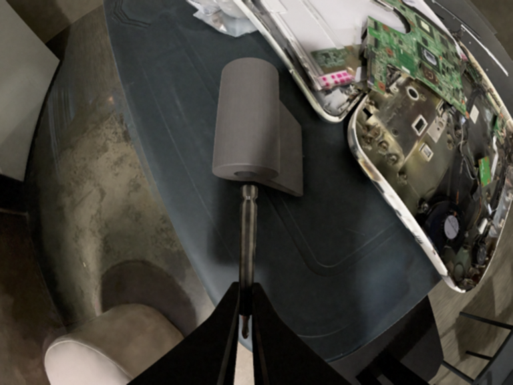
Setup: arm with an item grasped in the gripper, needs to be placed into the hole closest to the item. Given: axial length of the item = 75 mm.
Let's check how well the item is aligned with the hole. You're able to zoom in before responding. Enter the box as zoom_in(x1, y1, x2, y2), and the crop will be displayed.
zoom_in(200, 150, 310, 260)
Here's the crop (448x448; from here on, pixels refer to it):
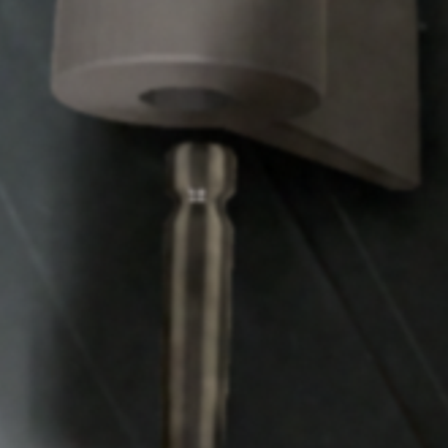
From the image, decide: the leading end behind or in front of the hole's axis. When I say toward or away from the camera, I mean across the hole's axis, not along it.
behind
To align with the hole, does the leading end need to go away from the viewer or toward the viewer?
toward
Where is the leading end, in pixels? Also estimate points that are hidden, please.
(201, 147)
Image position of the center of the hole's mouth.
(187, 99)
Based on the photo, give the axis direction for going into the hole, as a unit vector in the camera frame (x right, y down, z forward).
[0.03, -0.99, 0.16]
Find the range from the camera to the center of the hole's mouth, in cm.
10.5 cm
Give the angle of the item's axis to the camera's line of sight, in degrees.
82°
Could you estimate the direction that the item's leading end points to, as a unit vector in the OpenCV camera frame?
[0.03, -0.99, 0.12]
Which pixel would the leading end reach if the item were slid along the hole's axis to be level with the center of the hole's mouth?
(202, 108)
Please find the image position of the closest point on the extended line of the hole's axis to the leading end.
(185, 139)
